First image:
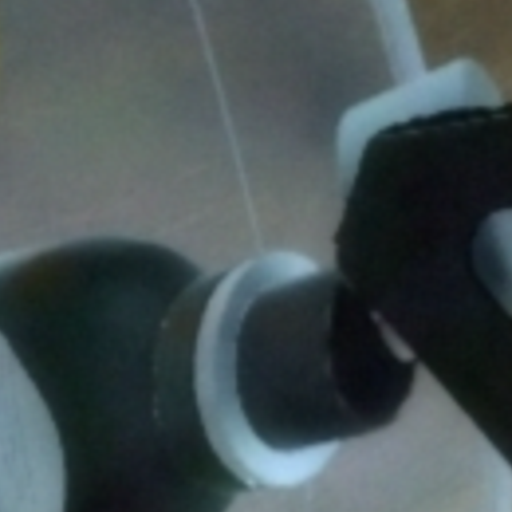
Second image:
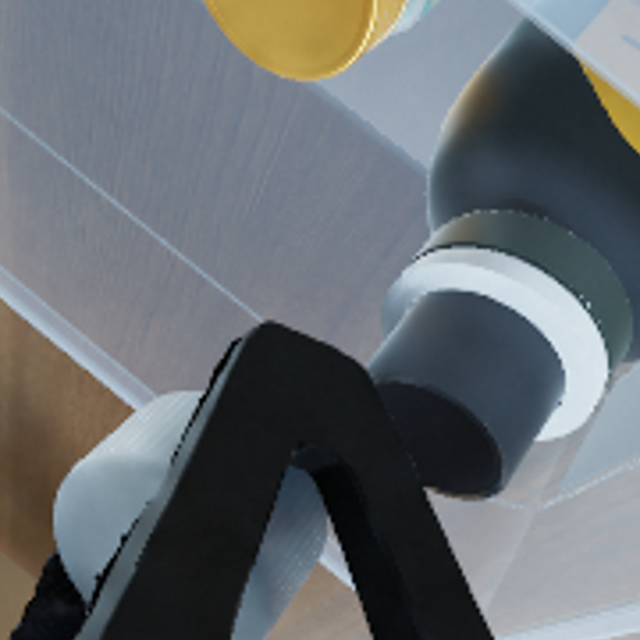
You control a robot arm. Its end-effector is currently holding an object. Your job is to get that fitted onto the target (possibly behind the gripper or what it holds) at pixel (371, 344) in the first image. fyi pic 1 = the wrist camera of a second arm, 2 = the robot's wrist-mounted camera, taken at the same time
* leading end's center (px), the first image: (382, 234)
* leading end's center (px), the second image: (220, 494)
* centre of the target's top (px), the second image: (425, 437)
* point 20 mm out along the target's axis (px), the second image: (337, 560)
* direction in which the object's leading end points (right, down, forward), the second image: [0.46, -0.46, 0.76]
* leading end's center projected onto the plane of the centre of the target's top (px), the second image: (294, 404)
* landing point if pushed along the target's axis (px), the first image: (279, 267)
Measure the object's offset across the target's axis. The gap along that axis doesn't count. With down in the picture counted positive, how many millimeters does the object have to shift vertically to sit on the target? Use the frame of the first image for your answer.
12.4 mm
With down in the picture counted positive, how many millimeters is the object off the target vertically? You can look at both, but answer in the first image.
-12.4 mm
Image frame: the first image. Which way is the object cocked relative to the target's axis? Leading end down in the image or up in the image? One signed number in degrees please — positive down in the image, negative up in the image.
5.0
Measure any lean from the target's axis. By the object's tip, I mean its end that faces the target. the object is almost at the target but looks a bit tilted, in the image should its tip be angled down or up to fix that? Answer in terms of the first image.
its tip should be angled up.
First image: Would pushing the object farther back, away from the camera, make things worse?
No
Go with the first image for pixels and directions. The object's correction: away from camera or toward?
Away from the camera.
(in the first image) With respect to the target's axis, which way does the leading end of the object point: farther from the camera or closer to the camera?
closer
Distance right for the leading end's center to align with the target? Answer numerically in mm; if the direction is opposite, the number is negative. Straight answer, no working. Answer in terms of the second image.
15.8
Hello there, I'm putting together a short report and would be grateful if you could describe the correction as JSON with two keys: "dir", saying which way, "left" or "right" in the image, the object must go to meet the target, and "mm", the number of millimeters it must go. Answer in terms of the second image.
{"dir": "right", "mm": 15.8}
